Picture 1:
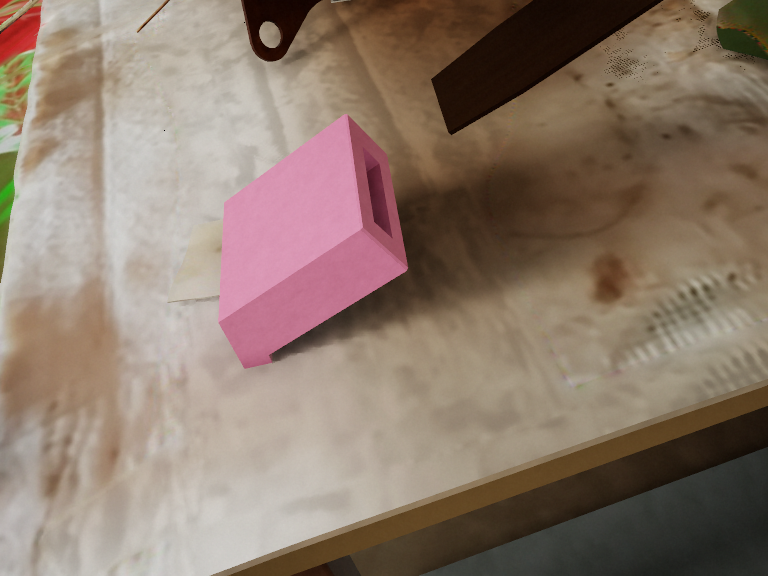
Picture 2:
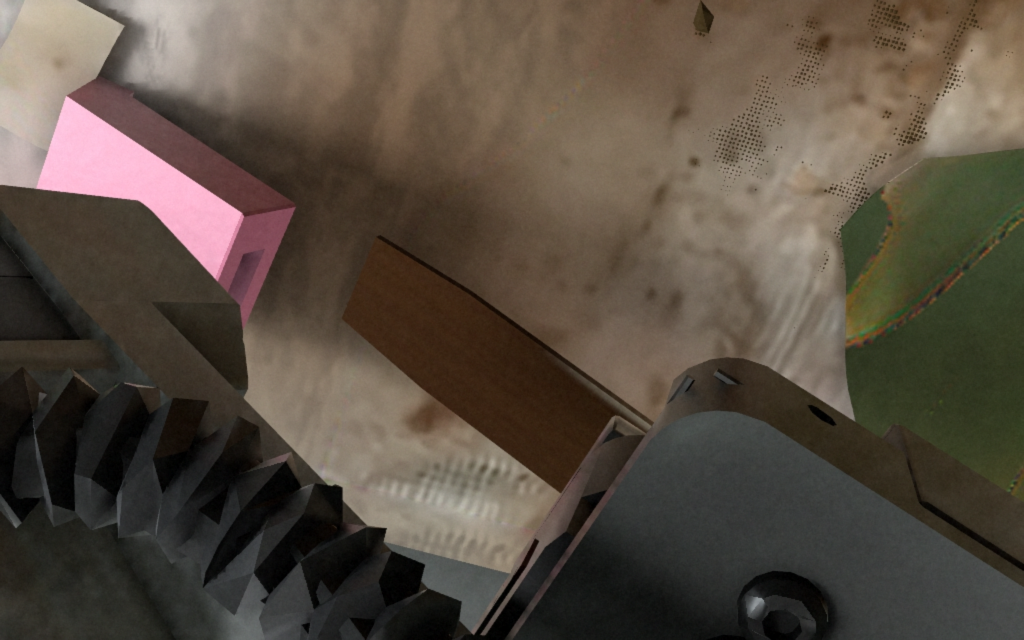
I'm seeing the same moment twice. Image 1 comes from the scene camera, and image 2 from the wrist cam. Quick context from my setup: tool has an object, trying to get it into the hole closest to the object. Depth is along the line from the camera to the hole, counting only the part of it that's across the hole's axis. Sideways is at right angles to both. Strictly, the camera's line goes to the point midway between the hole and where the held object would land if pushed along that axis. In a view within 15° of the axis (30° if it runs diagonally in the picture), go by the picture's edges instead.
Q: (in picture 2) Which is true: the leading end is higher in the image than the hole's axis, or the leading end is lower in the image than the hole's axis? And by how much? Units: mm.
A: higher, 19.2 mm

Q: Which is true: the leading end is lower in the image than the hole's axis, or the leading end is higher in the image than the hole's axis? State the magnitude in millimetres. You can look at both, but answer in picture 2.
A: higher, 19.2 mm

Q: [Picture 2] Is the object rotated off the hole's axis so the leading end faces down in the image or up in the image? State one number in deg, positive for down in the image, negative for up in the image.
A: -3

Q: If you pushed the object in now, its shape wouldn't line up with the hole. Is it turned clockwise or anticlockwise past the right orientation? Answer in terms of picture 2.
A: It's turned anticlockwise past it.

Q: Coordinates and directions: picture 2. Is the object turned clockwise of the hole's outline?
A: No.

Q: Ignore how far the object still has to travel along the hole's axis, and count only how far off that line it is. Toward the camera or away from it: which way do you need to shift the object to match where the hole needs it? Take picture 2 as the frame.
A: Away

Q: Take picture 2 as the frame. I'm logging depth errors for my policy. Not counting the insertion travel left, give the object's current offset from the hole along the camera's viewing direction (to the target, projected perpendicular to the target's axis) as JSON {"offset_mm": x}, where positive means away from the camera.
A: {"offset_mm": -5.7}

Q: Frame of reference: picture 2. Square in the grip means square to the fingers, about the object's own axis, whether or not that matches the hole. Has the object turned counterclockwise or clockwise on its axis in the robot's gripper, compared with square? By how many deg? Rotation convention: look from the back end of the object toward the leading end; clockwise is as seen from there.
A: counterclockwise, 12°
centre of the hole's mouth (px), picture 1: [376, 190]
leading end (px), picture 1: [440, 106]
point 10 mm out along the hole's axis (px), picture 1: [411, 167]
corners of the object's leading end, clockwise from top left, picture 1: [430, 78], [433, 81], [451, 135], [448, 132]
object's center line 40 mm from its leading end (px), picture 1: [585, 6]
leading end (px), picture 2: [360, 277]
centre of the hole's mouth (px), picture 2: [228, 313]
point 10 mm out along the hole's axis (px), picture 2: [269, 341]
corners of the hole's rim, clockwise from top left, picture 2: [243, 253], [265, 248], [214, 368], [192, 377]
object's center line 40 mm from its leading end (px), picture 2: [535, 406]
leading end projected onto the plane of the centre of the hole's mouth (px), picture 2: [277, 222]
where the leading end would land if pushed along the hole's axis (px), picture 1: [377, 150]

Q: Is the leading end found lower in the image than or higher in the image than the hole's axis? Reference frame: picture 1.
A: higher

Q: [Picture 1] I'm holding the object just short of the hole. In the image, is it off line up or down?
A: up
